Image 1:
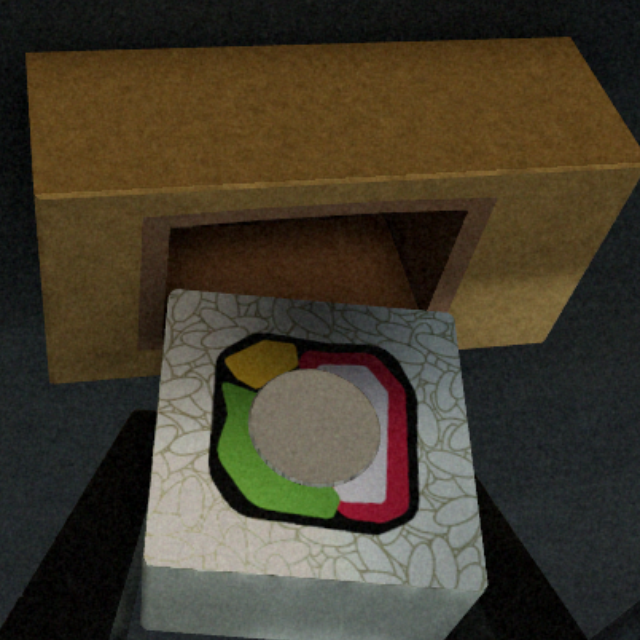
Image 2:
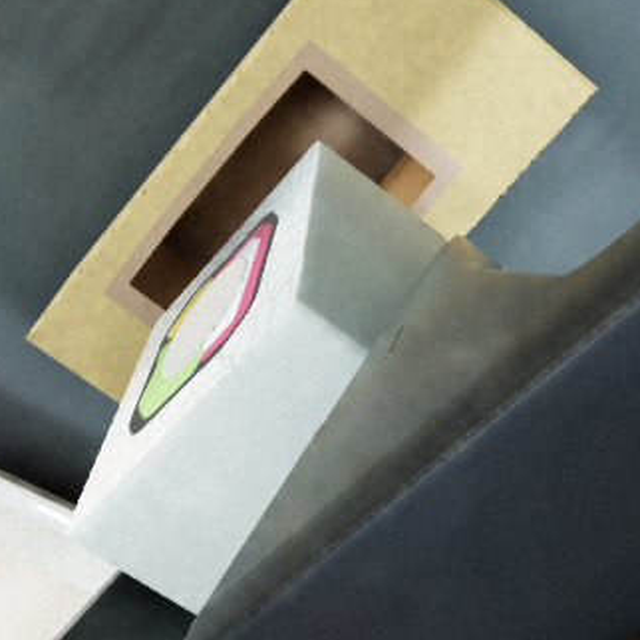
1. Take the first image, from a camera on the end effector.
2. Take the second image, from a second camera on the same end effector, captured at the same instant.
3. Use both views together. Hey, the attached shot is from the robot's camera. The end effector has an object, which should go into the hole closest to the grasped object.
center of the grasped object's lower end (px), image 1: (300, 345)
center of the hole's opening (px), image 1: (308, 277)
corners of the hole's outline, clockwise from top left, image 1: (170, 225), (469, 207), (422, 321), (161, 342)
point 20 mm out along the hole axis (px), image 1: (342, 396)
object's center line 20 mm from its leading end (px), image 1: (301, 476)
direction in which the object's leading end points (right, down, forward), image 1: [0.05, -0.79, 0.61]
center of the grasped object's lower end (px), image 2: (294, 281)
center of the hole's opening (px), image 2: (280, 230)
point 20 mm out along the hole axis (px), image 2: (279, 281)
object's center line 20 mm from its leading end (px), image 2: (278, 374)
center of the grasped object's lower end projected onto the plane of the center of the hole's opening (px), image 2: (293, 260)
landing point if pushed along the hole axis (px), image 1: (288, 298)
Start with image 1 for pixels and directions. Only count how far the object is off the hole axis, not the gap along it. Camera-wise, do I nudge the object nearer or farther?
nearer
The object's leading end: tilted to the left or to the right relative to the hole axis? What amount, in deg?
12 deg right
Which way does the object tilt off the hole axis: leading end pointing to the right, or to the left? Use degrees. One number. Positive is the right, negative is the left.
12
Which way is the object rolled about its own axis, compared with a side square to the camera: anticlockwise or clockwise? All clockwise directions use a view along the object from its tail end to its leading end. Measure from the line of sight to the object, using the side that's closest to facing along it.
clockwise
